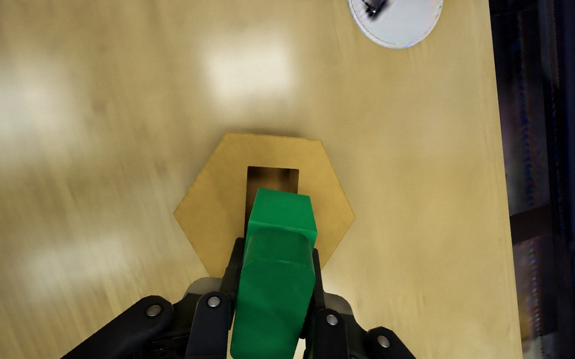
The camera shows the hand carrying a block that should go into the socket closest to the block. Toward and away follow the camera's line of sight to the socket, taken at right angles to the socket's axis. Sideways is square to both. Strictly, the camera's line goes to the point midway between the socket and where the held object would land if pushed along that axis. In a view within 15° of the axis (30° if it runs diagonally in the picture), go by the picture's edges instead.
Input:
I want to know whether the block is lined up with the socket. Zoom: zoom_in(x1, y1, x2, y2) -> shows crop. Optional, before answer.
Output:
zoom_in(180, 90, 440, 350)
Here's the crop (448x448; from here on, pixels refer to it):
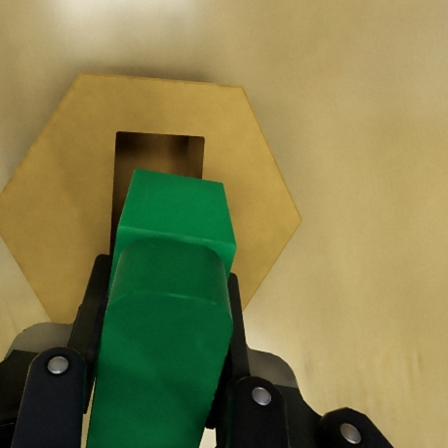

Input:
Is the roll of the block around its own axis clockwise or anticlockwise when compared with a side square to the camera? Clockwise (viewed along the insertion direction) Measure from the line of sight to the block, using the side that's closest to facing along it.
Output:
Clockwise

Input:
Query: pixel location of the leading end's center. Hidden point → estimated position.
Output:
(164, 251)

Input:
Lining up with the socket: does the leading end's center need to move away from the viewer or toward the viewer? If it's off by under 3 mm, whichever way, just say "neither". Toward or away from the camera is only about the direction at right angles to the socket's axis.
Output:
Toward

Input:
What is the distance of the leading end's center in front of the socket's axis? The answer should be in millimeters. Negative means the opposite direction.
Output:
-9.5

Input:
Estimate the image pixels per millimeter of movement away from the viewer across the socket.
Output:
2.4

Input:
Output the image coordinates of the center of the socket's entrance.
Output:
(156, 217)

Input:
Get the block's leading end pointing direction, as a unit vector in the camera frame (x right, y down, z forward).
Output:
[0.00, -0.36, 0.93]

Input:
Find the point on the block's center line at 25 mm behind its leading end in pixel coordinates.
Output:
(161, 298)

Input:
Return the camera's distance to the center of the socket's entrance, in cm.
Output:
16.3 cm

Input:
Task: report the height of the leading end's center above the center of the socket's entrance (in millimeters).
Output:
13.5

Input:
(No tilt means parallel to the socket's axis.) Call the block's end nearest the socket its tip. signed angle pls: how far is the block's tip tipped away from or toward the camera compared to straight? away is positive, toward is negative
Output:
-11°

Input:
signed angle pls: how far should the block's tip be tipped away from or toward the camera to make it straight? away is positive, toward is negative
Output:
+11°

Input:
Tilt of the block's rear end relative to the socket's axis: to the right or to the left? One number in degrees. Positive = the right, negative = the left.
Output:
-14

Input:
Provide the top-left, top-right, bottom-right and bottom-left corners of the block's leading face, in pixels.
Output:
(134, 167), (224, 182), (190, 323), (112, 312)

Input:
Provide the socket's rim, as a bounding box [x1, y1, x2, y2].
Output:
[107, 131, 205, 298]

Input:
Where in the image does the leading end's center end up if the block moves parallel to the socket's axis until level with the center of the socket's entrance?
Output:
(160, 240)

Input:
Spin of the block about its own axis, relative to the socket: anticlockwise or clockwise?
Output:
Clockwise

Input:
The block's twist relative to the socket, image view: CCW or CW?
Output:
CW

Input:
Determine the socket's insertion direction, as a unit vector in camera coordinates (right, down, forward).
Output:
[-0.18, -0.10, 0.98]

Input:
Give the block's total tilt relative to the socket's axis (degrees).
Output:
18
